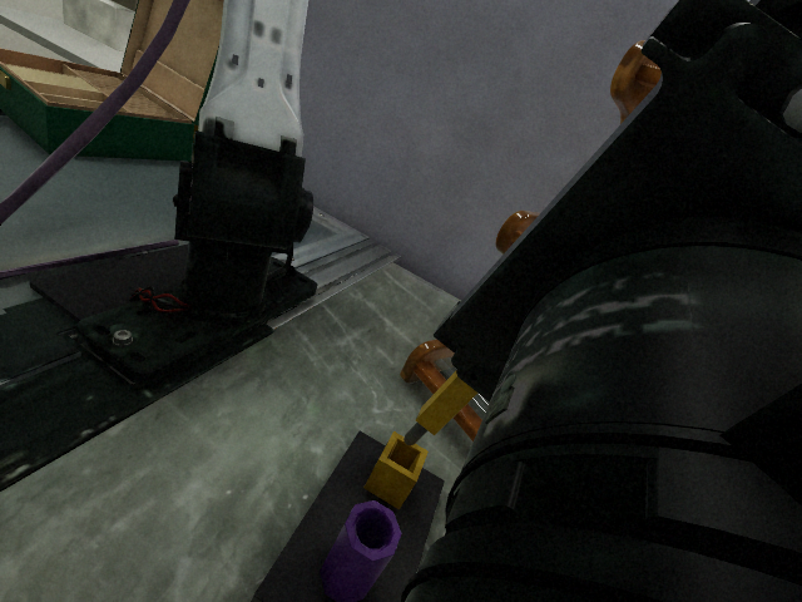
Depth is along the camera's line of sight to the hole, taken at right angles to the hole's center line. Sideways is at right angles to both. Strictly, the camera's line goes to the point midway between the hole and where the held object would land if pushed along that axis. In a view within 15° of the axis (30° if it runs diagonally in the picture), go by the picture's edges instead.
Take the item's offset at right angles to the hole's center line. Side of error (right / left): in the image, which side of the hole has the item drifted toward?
Left

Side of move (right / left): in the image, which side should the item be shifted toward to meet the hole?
Right

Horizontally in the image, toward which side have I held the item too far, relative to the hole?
The left.

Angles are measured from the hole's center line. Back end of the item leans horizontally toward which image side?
Right
